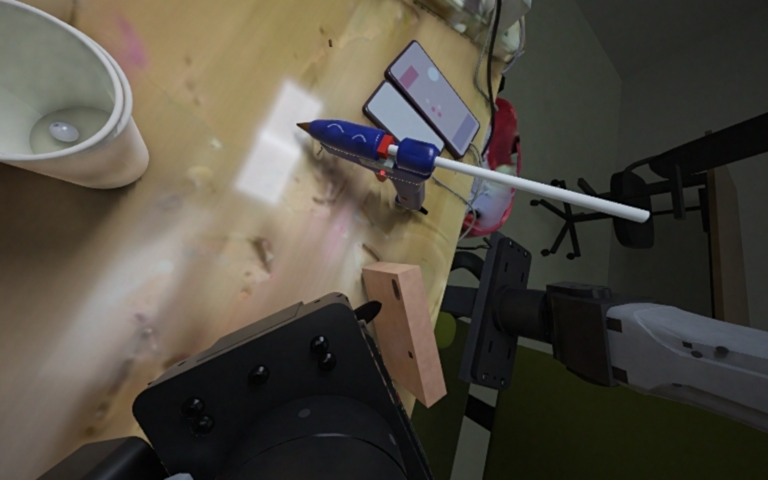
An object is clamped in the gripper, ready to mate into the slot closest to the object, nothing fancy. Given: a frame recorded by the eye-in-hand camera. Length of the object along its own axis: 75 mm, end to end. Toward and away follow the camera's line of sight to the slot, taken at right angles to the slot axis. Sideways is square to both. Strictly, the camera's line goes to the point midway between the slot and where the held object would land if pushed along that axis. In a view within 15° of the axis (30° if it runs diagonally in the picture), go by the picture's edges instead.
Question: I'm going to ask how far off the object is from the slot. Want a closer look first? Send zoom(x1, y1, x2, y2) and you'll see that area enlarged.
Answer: zoom(330, 240, 430, 340)
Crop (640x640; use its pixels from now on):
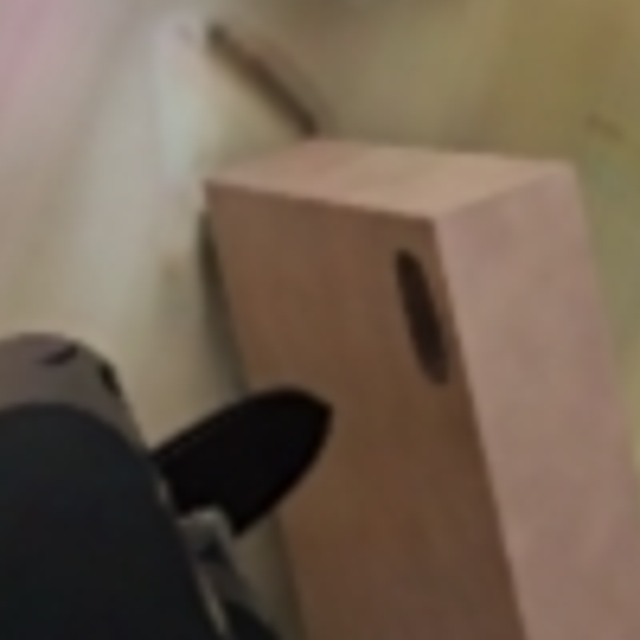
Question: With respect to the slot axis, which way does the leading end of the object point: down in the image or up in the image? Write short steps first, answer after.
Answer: Leading end at (322, 406)
20 mm back along its center line: (197, 489)
If it were straight, that would be at (186, 465)
The difference has a component of 26.6 px down in the image
At about 8.36 px/mm, that's 26.6 / 8.36 = 3.2 mm
Its rear end leans asin(3.2 / 20) = 9° that way, so its leading end points up in the image
So: Up
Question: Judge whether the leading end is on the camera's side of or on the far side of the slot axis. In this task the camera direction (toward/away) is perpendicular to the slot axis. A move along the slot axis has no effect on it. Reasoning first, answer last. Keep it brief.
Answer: Leading end at (322, 406), slot at (421, 317)
Gap along the axis ≈ 13.5 mm
Pushed straight in, it lands at (406, 369)
Its miss has a component of 33.3 px away from the camera
Scale that way ≈ 3.58 px/mm
Offset = 33.3 / 3.58 = 9.3 mm
So: Far side
